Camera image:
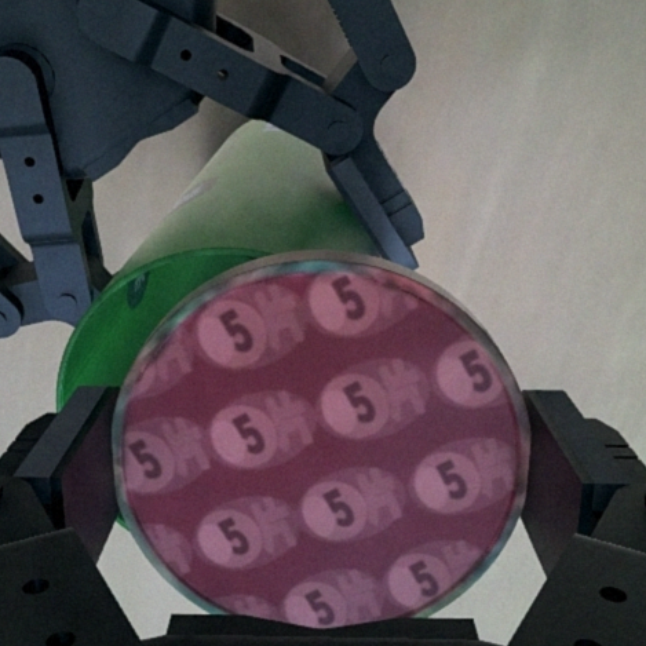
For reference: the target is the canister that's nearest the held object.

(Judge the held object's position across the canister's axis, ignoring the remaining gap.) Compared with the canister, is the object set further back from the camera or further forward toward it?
Further forward
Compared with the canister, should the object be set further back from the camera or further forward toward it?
Further back
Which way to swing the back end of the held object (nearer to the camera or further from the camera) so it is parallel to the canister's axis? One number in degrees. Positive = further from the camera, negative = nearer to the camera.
4
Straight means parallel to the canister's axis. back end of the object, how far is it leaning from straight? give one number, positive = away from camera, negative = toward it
-4°
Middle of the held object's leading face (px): (319, 445)
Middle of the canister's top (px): (230, 420)
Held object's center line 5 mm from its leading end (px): (319, 458)
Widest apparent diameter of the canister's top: 357 px
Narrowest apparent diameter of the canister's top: 315 px
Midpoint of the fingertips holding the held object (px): (319, 437)
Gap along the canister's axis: 9.2 mm
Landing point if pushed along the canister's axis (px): (320, 421)
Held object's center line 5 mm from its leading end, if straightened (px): (319, 459)
